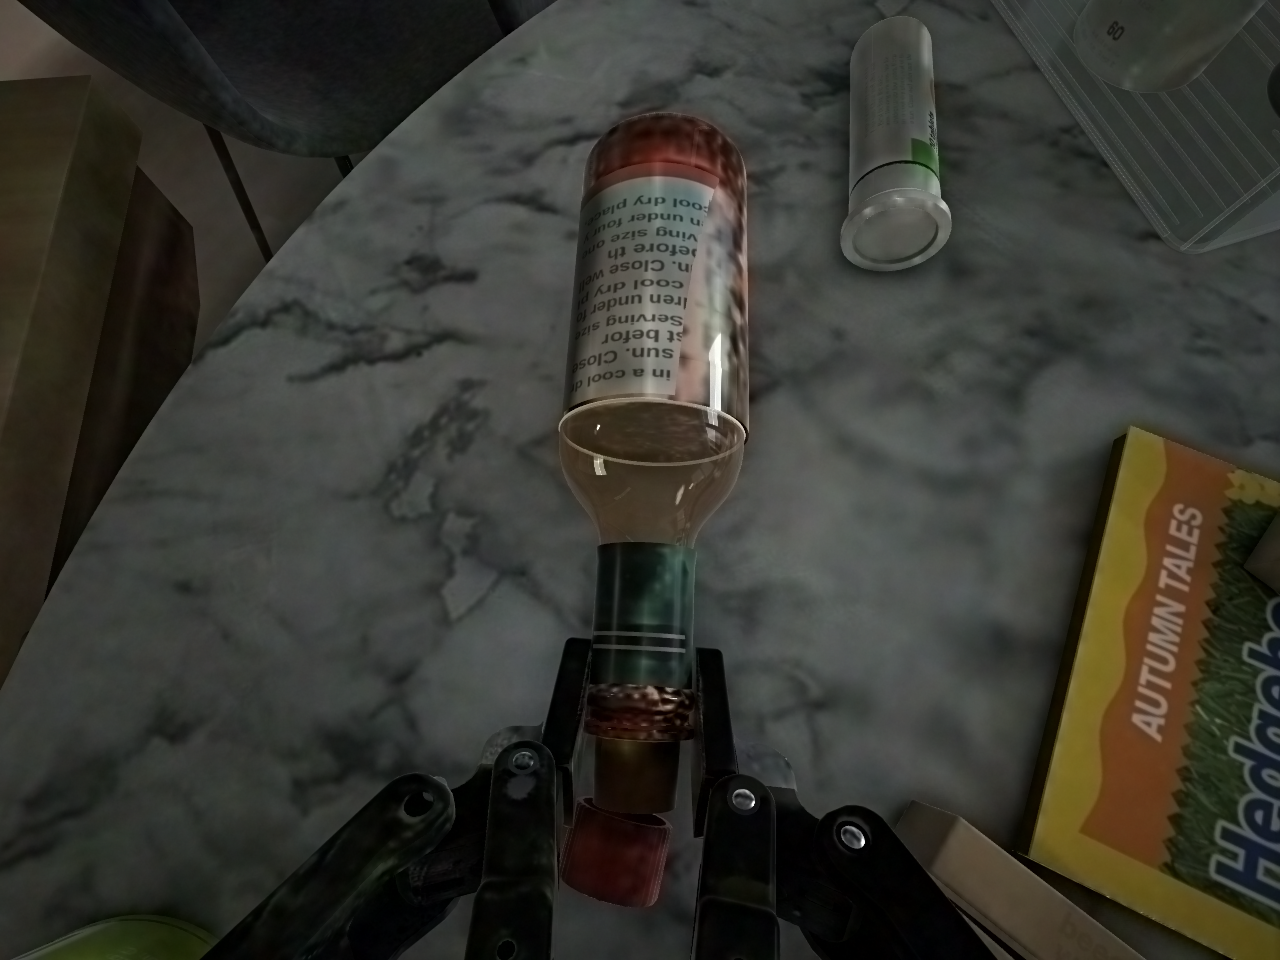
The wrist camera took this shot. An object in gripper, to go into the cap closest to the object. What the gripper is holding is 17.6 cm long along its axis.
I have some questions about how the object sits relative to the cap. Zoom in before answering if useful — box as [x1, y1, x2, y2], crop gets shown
[560, 540, 940, 920]
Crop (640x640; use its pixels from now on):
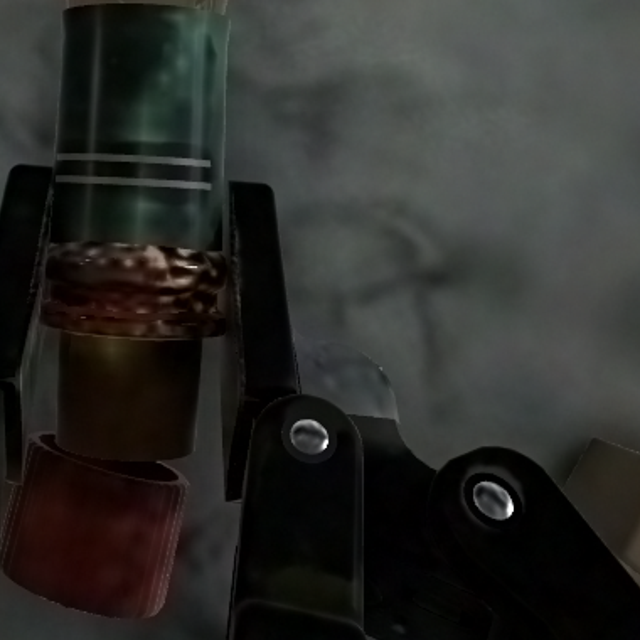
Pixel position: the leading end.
(124, 446)
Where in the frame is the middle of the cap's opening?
(108, 457)
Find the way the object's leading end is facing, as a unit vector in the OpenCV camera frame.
[-0.05, 0.96, -0.28]
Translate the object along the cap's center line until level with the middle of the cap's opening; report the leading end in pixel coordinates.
(119, 467)
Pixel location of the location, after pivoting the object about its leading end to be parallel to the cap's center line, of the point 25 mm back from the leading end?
(169, 258)
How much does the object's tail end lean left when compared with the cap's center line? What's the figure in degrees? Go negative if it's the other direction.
12
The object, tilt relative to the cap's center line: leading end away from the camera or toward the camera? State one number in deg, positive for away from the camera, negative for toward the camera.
3
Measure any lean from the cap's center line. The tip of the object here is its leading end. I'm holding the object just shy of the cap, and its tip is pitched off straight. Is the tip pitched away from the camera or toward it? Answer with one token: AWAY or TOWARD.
AWAY
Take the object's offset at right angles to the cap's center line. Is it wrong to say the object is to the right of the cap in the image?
No
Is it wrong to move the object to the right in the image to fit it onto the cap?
Yes
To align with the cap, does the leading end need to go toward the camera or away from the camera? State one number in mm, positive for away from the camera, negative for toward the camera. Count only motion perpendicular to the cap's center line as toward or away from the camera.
4.7
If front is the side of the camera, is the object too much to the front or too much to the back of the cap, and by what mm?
Too much to the front, 4.7 mm.
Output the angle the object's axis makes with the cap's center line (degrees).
12°
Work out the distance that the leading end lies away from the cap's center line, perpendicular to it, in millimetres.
5.1 mm
